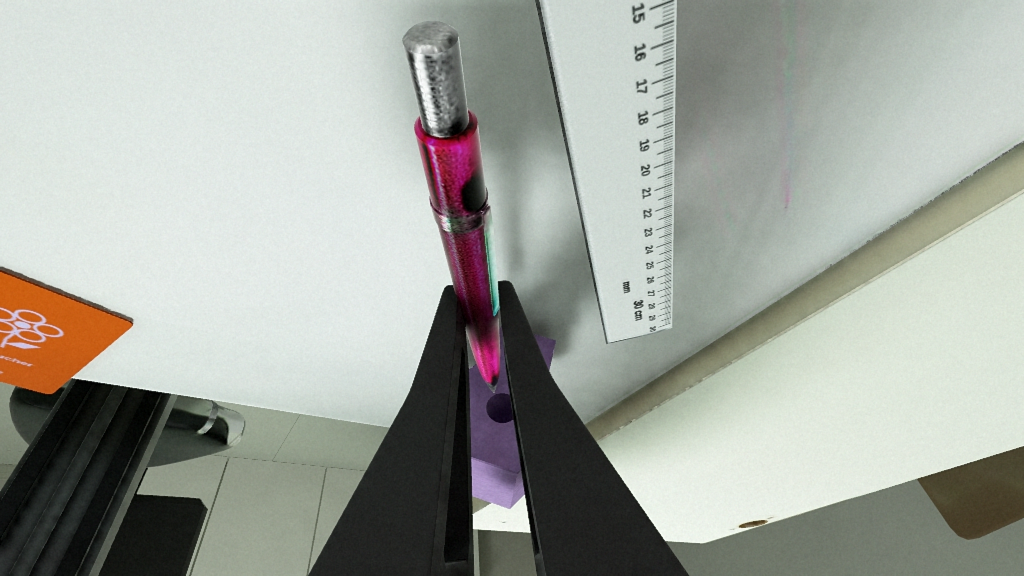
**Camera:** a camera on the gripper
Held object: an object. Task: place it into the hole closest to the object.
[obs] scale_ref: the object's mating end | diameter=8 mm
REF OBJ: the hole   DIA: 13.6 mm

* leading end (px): [493, 391]
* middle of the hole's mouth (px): [502, 407]
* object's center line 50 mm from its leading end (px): [485, 344]
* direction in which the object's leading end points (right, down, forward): [0.02, 0.50, 0.86]
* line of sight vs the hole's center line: 26.4 degrees
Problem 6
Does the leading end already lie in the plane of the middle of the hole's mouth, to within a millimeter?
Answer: no
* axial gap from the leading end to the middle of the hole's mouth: 7.1 mm
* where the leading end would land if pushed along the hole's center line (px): [493, 399]
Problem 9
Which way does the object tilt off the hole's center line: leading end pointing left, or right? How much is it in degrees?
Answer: right, 3.9 degrees
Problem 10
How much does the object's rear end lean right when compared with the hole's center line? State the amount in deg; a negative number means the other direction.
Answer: -3.9
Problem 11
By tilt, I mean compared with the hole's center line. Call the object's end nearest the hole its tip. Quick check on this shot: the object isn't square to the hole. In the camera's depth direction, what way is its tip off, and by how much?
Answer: Away from the camera, 11.8°
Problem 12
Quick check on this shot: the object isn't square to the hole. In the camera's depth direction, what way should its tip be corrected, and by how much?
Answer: Toward the camera, 11.8°
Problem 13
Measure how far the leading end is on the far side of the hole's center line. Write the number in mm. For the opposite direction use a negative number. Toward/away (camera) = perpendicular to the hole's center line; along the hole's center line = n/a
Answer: 3.4
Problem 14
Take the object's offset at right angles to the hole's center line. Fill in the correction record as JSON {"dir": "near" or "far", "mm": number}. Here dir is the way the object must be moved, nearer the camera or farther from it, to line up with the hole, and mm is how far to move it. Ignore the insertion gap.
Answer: {"dir": "near", "mm": 3.4}
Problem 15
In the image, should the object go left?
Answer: No
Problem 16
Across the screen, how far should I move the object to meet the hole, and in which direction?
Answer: 4.1 mm to the right
